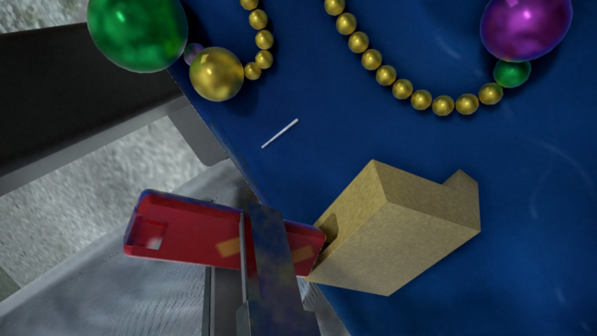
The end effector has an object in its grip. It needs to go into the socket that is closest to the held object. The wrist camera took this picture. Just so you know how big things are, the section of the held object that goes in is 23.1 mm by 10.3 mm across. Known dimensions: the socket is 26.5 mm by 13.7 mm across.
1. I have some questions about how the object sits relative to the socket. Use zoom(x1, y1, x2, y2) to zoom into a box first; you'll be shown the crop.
zoom(60, 46, 350, 336)
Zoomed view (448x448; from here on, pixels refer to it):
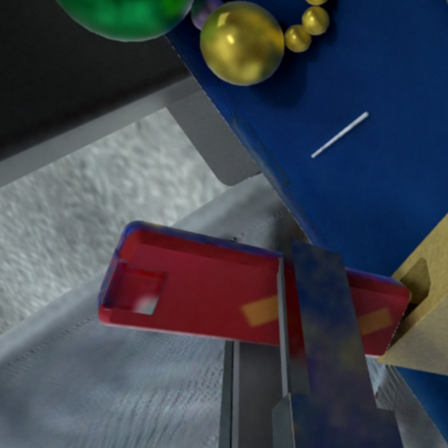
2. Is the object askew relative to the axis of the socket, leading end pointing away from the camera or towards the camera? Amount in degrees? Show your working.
If it were straight, the object would be seen about 61° from end-on
It's seen about 51° from end-on
Its rear end leans 61 - 51 = 10° towards the camera, so its leading end points away from the camera
Answer: away, 10°
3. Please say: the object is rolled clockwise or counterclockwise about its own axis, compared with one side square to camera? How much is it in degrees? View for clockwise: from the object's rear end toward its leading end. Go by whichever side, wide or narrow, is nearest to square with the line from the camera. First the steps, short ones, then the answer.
Across its leading end, its midline runs from [378, 351] to [408, 286]
Square to the camera, that would run from [387, 357] to [398, 282]
So it's rolled about 25° clockwise
Answer: clockwise, 25°
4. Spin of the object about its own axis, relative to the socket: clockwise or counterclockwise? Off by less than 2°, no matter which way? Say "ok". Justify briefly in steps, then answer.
Across its leading end, its midline runs from [378, 351] to [408, 286]
Matched to the socket, that would run from [371, 336] to [416, 300]
So it's rolled about 30° counterclockwise
Answer: counterclockwise
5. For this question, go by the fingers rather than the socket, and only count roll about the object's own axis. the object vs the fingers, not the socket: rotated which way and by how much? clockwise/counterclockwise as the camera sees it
counterclockwise, 25°
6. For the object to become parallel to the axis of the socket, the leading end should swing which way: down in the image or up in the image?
down
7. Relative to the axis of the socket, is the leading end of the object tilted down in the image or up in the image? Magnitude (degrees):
up, 2°
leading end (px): [393, 319]
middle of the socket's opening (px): [405, 296]
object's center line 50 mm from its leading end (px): [238, 292]
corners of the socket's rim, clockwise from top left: [424, 252], [432, 291], [385, 338], [381, 300]
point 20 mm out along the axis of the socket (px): [346, 281]
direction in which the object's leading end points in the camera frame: [0.79, 0.27, 0.55]
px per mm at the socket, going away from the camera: 1.6
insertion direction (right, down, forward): [0.88, 0.29, 0.39]
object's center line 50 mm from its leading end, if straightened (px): [229, 282]
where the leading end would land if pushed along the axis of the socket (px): [399, 320]
